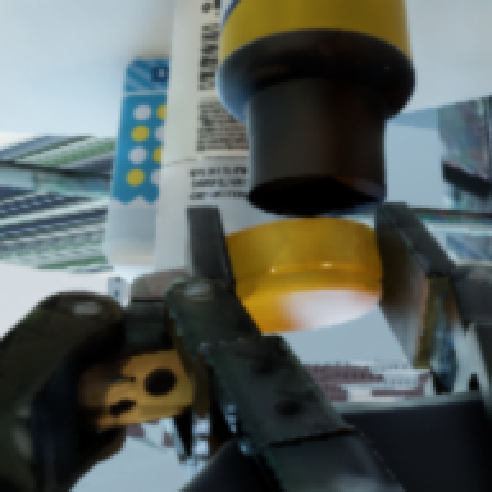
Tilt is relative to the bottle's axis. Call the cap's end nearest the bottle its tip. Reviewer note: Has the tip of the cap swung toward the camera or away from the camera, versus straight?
The tip has swung 5° away from the camera.
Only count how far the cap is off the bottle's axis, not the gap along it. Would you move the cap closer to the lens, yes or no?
Yes
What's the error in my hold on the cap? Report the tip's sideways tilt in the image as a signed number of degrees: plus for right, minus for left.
-8°
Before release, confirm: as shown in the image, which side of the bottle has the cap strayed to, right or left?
Left
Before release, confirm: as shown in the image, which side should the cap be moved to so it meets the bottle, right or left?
Right
